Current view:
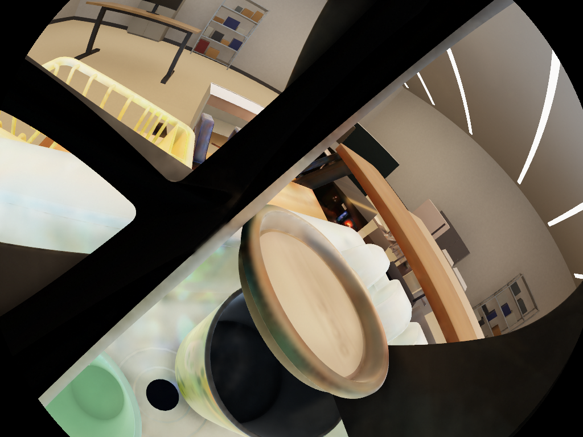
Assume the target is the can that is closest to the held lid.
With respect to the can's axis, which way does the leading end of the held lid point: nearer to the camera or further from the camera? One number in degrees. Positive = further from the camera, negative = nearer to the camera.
-14.1
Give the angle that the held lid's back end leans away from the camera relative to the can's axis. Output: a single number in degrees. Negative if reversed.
14.1
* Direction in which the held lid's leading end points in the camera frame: [-0.72, 0.63, 0.31]
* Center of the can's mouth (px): (296, 359)
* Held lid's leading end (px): (314, 300)
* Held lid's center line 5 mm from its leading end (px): (326, 292)
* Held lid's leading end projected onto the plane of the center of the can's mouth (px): (286, 315)
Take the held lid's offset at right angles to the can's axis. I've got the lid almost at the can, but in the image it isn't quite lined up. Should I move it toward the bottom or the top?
bottom
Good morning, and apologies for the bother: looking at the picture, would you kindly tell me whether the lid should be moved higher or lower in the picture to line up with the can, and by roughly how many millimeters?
Lower, by 16.1 mm
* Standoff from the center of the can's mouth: 15.0 mm
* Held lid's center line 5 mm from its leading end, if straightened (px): (324, 293)
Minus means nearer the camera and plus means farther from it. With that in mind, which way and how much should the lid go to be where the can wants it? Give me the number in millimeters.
-3.7 mm
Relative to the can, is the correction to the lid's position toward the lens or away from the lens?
Toward the lens
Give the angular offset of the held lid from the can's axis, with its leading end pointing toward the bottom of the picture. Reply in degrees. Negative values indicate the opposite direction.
4.1
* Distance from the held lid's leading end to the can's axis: 16.6 mm
